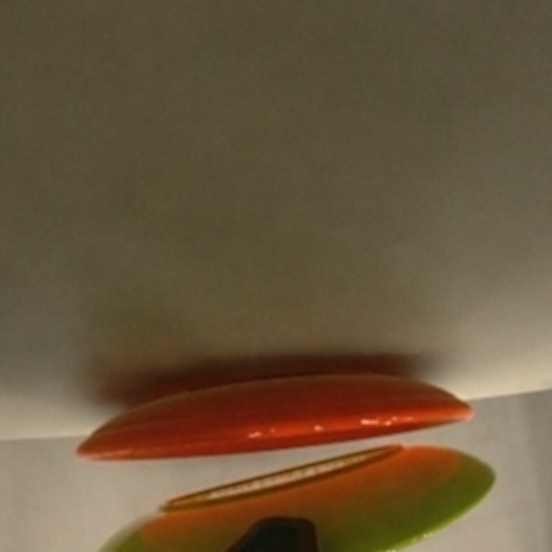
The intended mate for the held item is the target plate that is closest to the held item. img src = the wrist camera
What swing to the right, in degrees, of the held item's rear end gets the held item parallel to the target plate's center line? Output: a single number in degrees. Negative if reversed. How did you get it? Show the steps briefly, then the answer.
Leading end at x=279, y=474
10 mm back along its center line: x=286, y=500
If it were straight, that would be at x=282, y=500
The difference has a component of 3.7 px to the right
At about 2.67 px/mm, that's 3.7 / 2.67 = 1.4 mm
Its rear end leans asin(1.4 / 10) = 8° that way, so its leading end points to the left
Final answer: -8
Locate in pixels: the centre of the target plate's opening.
x=276, y=446
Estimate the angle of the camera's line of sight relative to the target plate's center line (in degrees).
88
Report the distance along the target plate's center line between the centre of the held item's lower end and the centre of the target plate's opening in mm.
10.8 mm
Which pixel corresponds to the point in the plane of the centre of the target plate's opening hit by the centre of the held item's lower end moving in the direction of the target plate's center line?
x=277, y=446
